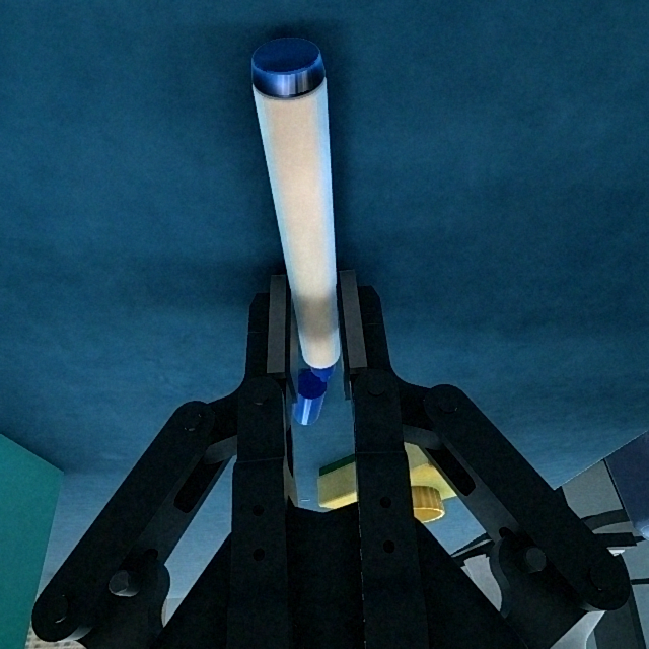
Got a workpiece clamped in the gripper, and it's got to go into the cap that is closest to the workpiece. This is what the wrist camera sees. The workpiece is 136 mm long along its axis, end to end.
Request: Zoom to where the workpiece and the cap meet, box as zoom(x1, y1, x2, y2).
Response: zoom(270, 330, 380, 440)
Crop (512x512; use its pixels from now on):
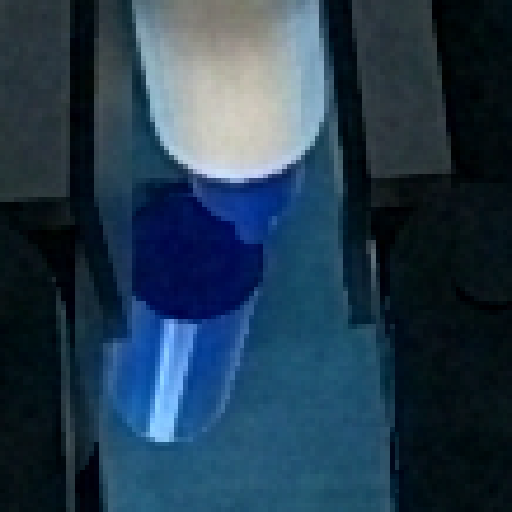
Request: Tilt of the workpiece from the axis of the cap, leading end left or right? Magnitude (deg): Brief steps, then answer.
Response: Leading end at x=253, y=224
30 mm back along its center line: x=233, y=58
If it were straight, that would be at x=289, y=50
The difference has a component of 53.9 px left
At about 12.15 px/mm, that's 53.9 / 12.15 = 4.4 mm
Its back end leans asin(4.4 / 30) = 8° that way, so its leading end points right
Final answer: 8 deg right
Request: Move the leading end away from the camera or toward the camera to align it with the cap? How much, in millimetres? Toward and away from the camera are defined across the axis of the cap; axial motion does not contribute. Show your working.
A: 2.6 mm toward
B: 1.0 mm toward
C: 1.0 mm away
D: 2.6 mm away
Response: Leading end at x=253, y=224, cap at x=191, y=255
Gap along the axis ≈ 6.5 mm
Pushed straight in, it lands at x=246, y=256
Its miss has a component of 9.4 px away from the camera
Scale that way ≈ 9.26 px/mm
Offset = 9.4 / 9.26 = 1.0 mm
Final answer: B
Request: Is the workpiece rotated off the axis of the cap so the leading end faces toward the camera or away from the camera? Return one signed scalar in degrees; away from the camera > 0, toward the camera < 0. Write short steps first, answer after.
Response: If it were straight, the workpiece would be seen about 29° from end-on
It's seen about 27° from end-on
Its back end leans 29 - 27 = 2° toward the camera, so its leading end points away from the camera
Final answer: 2
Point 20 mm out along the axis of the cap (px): x=208, y=150
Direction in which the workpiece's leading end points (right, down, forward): [0.05, 0.55, 0.83]
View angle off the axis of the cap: 28 deg
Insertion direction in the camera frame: [-0.10, 0.57, 0.81]
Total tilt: 9 deg
